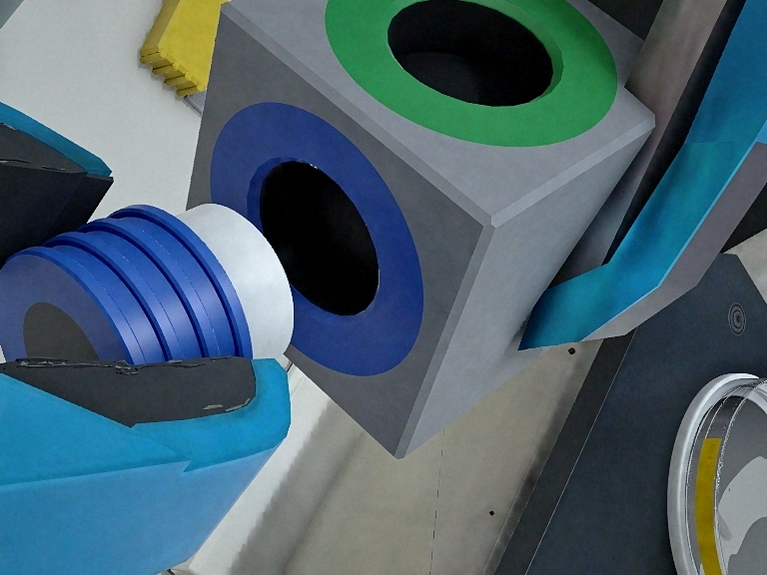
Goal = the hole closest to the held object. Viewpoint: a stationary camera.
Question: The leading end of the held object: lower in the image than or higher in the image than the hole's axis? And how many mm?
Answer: Higher, 0.4 mm
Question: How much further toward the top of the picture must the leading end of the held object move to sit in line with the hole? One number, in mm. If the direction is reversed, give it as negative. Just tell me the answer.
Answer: -0.4
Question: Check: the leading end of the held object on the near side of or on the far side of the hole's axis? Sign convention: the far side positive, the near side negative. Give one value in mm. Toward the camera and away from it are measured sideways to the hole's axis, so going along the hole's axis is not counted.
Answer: 0.2
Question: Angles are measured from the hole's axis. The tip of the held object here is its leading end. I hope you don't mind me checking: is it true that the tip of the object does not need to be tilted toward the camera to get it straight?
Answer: No
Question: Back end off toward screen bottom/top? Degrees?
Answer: Toward screen top, 3°
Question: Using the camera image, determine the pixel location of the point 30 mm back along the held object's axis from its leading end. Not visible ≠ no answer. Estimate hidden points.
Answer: (108, 346)
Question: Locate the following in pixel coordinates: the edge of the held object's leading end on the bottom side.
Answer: (277, 358)
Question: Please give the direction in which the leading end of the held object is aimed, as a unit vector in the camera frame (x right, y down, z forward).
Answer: [0.68, -0.37, 0.63]
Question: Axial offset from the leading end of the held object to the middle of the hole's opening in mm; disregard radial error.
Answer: 19.0 mm
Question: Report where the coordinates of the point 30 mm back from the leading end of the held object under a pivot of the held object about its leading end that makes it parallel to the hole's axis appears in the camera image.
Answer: (110, 356)
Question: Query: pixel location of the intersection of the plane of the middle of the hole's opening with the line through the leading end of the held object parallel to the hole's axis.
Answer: (309, 241)
